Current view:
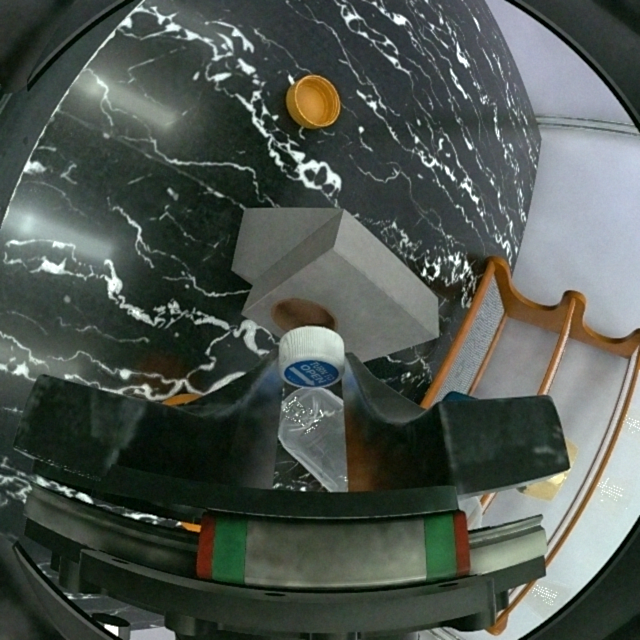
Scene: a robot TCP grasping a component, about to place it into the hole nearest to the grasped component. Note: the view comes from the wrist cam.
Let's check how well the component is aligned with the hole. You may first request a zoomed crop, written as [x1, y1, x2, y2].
[250, 260, 400, 410]
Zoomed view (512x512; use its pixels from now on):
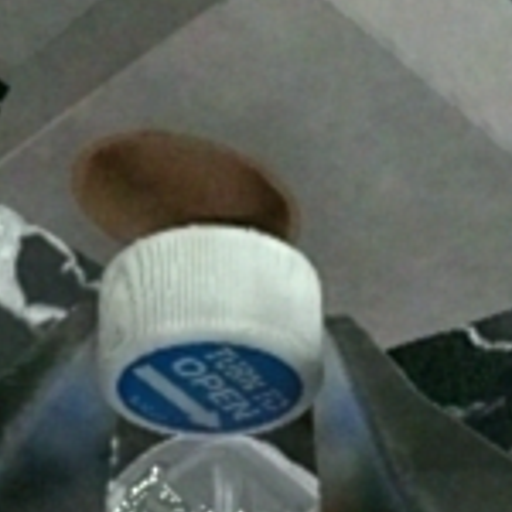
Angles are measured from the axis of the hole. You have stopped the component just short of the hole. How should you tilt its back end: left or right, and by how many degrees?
Left, 11.1°
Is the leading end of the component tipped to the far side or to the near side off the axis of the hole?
far side
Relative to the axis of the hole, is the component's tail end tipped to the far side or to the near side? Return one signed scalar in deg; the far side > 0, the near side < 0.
-7.0
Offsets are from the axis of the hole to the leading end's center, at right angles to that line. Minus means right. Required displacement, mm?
6.6 mm
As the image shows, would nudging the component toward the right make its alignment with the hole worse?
Yes
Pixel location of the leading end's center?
(210, 292)
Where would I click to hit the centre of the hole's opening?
(184, 206)
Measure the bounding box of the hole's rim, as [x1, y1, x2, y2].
[80, 137, 291, 266]
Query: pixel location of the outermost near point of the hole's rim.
(198, 143)
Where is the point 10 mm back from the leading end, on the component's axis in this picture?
(209, 353)
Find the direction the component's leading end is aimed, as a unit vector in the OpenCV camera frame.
[-0.01, -0.77, 0.63]
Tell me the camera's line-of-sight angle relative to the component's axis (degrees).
55.3
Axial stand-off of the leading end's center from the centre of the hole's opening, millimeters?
11.8 mm
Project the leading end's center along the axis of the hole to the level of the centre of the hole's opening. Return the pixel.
(227, 222)
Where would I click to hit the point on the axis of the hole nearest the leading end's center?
(164, 276)
